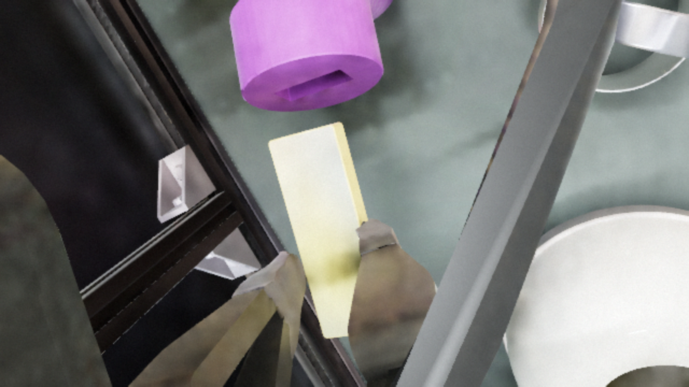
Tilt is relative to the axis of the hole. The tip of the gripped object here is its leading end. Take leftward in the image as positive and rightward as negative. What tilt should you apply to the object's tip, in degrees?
-5°
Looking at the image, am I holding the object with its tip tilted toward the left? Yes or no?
Yes
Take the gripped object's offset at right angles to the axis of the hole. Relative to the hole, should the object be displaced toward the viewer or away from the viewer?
Away from the viewer
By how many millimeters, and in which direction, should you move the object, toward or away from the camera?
2.0 mm away from the camera
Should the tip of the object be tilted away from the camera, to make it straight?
Yes
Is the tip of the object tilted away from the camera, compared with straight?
No
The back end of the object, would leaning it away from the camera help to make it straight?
No
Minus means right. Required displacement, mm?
-6.1 mm
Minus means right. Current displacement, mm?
6.1 mm
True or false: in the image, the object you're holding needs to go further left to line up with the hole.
False
